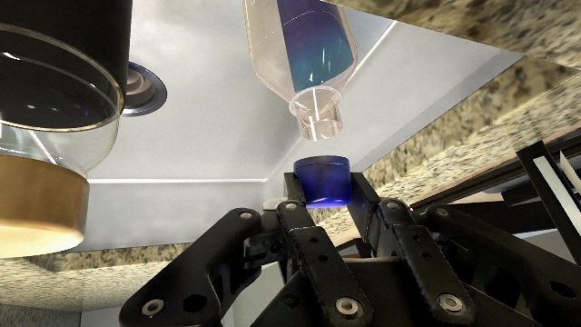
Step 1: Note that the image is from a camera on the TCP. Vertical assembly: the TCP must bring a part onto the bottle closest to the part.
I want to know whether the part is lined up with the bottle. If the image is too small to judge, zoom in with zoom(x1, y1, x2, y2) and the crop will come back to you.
zoom(200, 60, 350, 210)
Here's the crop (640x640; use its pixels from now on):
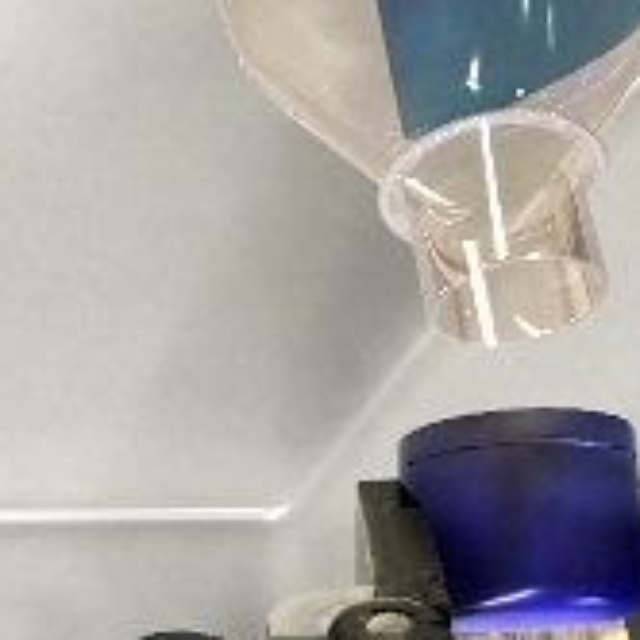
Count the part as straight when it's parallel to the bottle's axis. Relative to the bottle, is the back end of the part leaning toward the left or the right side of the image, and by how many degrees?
Toward the left side, 8 degrees
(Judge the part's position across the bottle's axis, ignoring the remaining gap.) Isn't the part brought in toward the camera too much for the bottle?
Yes
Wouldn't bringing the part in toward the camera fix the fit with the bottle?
No
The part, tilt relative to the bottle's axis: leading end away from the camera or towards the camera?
towards
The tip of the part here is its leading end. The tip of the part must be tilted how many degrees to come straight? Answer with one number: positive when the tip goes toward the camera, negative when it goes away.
-8°
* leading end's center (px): [514, 438]
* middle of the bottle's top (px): [518, 302]
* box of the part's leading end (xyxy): [396, 406, 634, 465]
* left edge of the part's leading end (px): [397, 448]
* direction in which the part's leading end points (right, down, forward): [-0.04, -0.97, 0.24]
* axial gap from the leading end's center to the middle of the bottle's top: 20.5 mm
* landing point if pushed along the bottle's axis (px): [485, 300]
